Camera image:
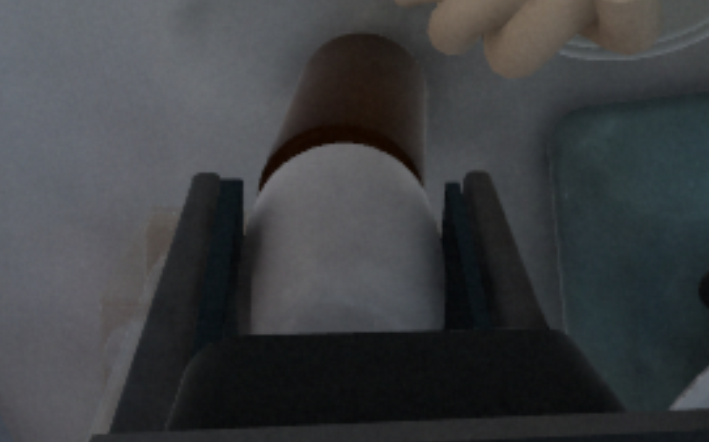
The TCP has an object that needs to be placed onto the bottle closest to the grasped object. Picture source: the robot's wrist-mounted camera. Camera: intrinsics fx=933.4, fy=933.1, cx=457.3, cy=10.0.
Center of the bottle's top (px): (341, 208)
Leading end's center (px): (342, 230)
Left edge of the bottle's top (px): (261, 197)
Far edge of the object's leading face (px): (329, 316)
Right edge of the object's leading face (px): (431, 241)
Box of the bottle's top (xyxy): [262, 135, 419, 278]
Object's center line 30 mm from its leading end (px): (342, 313)
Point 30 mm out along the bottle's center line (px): (326, 303)
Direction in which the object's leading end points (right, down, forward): [-0.12, -0.13, 0.98]
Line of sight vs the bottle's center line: 29°
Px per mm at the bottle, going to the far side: 4.8
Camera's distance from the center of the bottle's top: 18.0 cm
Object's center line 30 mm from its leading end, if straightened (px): (324, 348)
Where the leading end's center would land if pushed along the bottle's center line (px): (352, 168)

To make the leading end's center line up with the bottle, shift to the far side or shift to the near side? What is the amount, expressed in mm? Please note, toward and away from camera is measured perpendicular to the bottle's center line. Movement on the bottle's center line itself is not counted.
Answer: Far side, 8 mm

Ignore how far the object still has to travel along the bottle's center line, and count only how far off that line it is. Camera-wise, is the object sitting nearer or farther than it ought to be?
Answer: nearer

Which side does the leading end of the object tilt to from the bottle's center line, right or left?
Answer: Left

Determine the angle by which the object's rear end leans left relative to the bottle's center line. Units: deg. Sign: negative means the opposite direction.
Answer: -3

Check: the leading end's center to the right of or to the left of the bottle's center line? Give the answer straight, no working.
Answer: Right

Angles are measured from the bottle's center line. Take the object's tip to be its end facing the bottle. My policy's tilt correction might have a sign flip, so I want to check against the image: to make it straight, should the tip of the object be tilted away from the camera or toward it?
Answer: The tip should be tilted toward the camera.
